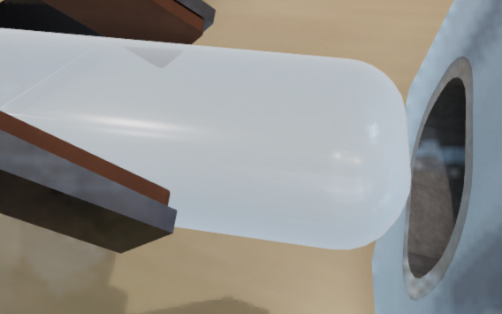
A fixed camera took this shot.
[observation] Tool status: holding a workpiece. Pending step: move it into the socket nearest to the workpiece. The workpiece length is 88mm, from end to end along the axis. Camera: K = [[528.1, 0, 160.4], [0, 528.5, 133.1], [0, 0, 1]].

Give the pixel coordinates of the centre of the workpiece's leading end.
(402, 159)
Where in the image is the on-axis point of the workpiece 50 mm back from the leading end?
(126, 128)
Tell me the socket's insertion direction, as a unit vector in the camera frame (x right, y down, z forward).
[0.95, 0.21, -0.23]
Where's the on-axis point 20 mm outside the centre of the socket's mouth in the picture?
(319, 151)
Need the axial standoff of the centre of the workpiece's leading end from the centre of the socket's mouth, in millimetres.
6.2 mm
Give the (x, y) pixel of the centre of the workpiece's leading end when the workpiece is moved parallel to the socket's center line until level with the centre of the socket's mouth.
(440, 167)
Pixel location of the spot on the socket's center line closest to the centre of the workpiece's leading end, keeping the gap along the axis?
(397, 167)
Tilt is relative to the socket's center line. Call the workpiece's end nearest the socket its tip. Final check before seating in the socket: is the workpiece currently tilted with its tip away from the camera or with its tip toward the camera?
It is tilted with its tip 4° away from the camera.
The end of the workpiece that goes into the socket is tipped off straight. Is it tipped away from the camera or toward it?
away
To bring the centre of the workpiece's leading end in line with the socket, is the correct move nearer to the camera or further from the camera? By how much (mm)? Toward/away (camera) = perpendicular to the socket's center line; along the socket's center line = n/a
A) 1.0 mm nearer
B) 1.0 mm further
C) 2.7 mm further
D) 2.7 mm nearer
C
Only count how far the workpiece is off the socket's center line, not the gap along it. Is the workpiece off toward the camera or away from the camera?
toward the camera
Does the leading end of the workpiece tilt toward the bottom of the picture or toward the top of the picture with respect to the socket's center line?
Up
